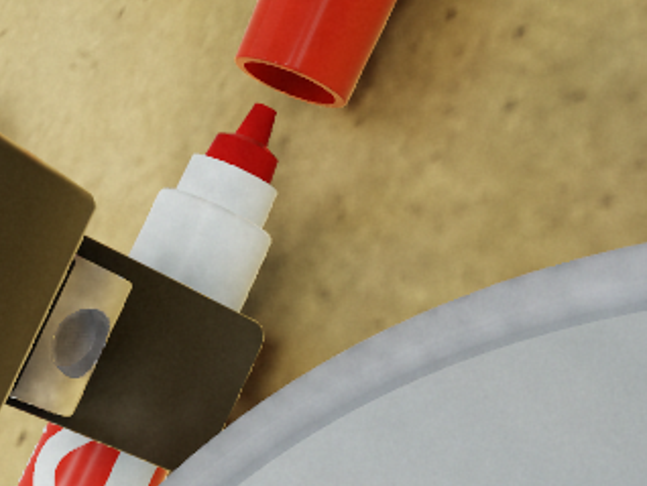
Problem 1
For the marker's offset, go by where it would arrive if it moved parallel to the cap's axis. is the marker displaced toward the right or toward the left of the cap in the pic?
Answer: toward the left
